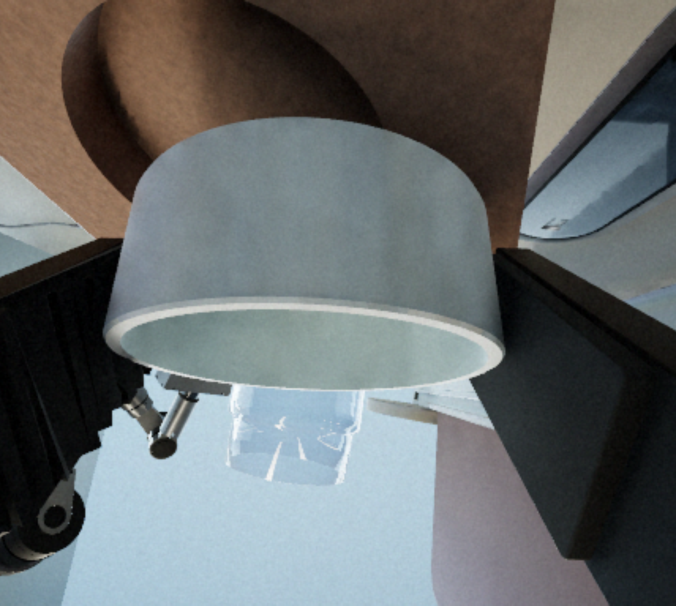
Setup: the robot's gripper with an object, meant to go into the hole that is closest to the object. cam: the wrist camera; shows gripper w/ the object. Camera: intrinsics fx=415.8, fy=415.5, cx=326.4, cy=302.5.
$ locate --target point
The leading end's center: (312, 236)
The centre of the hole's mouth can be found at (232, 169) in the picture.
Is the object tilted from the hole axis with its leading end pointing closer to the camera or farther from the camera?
Closer
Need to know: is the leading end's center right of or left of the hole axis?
Right
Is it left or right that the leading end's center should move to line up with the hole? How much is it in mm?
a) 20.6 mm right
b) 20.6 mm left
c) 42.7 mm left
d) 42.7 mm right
b
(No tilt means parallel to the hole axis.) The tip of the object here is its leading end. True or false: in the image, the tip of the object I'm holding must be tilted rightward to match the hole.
True
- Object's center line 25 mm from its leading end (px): (306, 353)
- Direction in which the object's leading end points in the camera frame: [0.03, -0.94, 0.34]
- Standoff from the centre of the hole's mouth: 14.5 mm
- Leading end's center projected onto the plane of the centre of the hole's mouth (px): (324, 186)
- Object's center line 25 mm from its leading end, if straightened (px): (285, 344)
